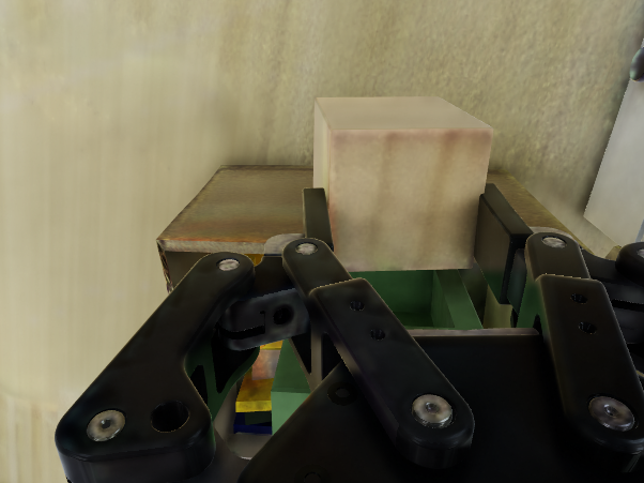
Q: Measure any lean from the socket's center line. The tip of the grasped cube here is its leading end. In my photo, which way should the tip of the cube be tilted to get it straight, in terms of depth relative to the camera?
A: Toward the camera

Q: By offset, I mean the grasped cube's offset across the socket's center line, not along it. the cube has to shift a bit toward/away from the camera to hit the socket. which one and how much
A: away, 11.7 mm

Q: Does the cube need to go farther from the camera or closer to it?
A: Farther from the camera, by 11.7 mm.

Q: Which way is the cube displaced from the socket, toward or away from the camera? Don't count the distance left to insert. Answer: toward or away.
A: toward

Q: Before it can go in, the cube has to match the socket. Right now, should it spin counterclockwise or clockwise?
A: clockwise

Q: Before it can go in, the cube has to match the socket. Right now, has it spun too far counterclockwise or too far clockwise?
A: counterclockwise

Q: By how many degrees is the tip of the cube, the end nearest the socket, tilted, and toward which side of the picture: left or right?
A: 2° to the left

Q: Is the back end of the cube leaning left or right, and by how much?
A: Right, 2°

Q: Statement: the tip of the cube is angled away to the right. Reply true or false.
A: false
